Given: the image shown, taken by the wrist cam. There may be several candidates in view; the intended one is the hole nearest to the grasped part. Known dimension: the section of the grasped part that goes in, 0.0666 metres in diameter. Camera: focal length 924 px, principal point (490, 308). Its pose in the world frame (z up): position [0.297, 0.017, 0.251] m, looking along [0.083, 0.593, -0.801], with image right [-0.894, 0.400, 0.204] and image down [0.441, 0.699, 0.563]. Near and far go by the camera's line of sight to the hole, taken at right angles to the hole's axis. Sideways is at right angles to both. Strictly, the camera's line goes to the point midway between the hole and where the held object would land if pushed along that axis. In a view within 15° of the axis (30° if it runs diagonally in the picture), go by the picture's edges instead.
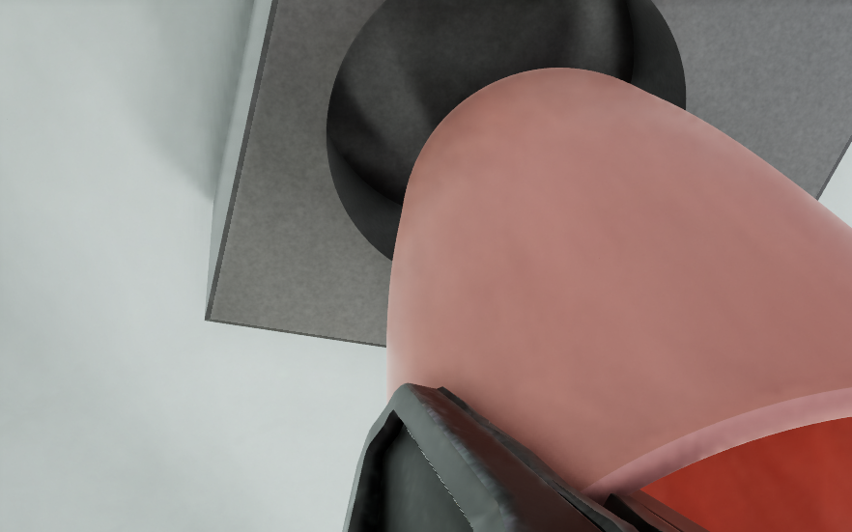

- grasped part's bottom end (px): (542, 196)
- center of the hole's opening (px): (511, 135)
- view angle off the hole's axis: 28 degrees
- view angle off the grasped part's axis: 32 degrees
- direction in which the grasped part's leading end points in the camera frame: [-0.19, -0.57, 0.80]
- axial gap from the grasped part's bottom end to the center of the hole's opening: 7.5 mm
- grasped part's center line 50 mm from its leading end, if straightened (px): (623, 349)
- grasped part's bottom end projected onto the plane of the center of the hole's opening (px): (532, 179)

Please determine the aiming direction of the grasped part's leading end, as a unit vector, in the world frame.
[-0.02, 0.00, -1.00]

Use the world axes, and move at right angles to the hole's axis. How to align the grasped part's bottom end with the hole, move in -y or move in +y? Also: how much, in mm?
-y, 11.0 mm

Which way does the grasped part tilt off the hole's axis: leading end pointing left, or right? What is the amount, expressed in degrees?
right, 1 degree

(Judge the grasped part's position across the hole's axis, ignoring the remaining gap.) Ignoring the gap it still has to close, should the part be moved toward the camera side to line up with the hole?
Yes

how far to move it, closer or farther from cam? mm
closer, 11.0 mm

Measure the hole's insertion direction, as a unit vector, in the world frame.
[0.00, 0.00, -1.00]
